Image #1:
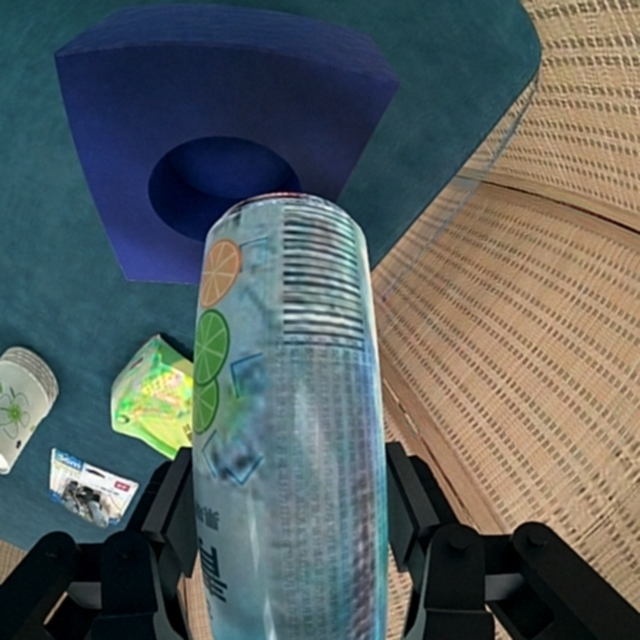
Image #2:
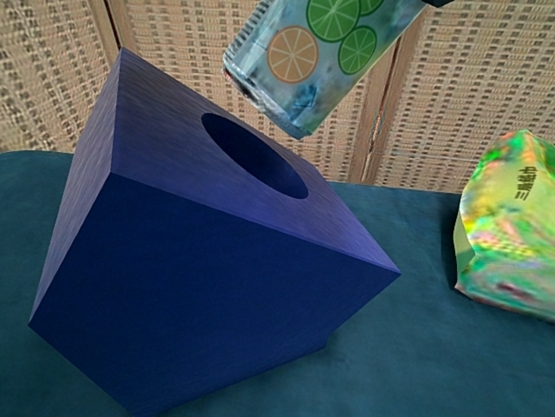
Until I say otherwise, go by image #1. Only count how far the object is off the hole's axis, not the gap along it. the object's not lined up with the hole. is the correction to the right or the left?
to the left
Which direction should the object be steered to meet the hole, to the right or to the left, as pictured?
It should be steered to the left.
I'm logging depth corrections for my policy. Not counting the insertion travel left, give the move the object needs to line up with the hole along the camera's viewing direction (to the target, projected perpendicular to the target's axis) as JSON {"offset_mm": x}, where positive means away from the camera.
{"offset_mm": -2}
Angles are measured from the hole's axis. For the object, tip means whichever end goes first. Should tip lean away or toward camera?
away
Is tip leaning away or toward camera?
toward
